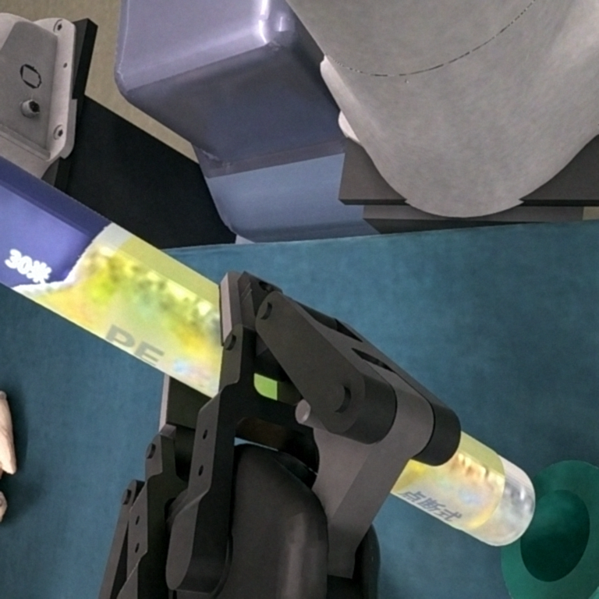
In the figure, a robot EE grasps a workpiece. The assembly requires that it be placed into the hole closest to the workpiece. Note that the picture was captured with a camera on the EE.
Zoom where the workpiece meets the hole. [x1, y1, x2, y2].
[349, 349, 599, 599]
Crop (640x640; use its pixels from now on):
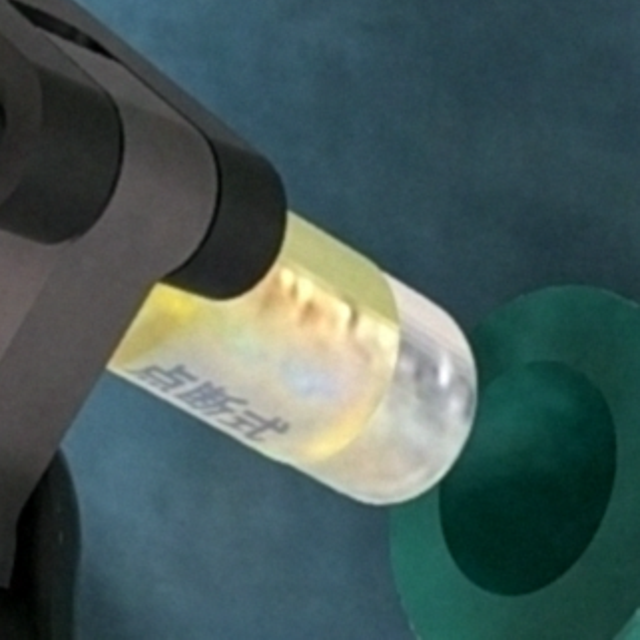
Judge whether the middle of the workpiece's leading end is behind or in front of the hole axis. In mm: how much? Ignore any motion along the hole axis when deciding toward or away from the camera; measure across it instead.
behind, 15 mm
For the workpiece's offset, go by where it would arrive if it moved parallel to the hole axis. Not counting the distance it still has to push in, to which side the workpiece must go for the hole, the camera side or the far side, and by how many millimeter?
To the camera side, 15 mm.
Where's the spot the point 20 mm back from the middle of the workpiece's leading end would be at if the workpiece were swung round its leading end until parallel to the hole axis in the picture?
(298, 345)
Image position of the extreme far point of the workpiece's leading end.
(332, 365)
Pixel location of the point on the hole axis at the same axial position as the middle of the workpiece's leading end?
(445, 428)
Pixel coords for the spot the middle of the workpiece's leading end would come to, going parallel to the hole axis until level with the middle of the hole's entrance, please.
(467, 441)
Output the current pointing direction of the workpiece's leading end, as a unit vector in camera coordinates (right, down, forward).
[0.83, 0.51, 0.23]
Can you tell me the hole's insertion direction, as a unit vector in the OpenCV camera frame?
[0.87, 0.50, 0.03]
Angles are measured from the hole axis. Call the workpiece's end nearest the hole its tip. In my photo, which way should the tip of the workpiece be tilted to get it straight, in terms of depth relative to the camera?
Toward the camera
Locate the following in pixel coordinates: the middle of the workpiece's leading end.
(396, 401)
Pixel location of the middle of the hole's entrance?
(521, 471)
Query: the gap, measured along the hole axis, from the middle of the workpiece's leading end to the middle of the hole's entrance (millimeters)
14 mm
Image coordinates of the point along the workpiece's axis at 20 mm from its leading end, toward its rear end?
(311, 352)
